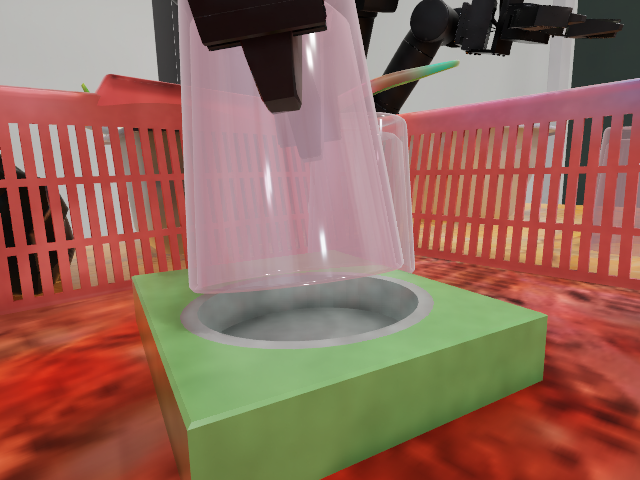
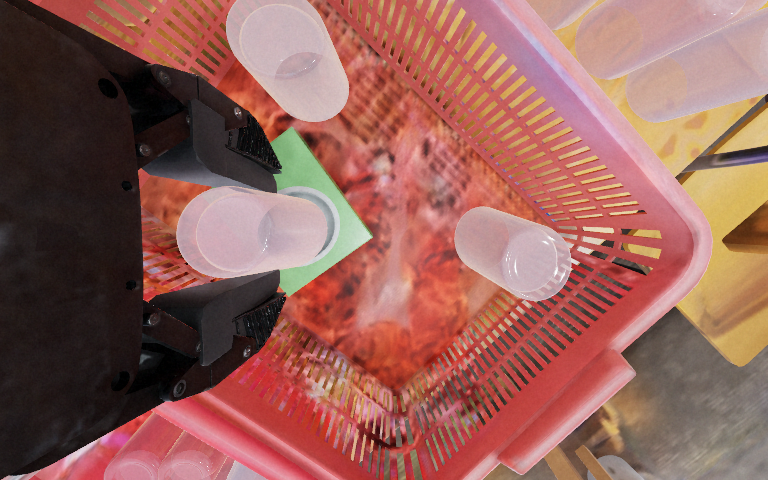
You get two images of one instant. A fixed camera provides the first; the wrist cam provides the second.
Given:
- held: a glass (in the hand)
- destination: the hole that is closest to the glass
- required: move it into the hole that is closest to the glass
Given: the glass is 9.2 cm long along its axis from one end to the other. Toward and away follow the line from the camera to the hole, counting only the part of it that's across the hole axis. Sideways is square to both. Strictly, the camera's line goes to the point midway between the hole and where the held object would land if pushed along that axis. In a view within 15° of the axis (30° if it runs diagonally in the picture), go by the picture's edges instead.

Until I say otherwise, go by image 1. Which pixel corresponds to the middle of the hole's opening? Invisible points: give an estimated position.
(311, 299)
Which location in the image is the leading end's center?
(301, 277)
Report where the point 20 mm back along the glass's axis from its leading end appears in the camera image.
(294, 213)
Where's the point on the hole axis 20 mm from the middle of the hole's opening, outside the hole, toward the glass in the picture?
(309, 237)
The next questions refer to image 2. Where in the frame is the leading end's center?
(291, 232)
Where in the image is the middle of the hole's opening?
(296, 227)
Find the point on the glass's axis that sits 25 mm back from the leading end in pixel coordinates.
(278, 233)
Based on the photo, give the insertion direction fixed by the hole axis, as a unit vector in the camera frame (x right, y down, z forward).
[-0.05, -0.20, 0.98]
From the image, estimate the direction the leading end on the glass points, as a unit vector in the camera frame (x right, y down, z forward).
[0.06, -0.03, 1.00]
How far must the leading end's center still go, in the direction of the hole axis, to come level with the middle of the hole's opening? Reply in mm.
8.0 mm
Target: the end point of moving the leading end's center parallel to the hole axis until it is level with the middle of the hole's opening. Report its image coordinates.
(294, 231)
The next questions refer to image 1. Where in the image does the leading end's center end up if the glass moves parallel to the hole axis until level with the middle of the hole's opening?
(302, 302)
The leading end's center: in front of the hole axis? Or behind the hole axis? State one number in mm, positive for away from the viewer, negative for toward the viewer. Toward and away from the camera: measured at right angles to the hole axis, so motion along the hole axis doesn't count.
-2.7
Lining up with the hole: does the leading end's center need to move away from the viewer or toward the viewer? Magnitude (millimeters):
2.7 mm away
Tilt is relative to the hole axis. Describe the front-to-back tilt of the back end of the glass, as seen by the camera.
Leaning away from the camera
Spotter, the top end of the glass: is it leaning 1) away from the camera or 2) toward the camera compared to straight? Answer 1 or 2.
1
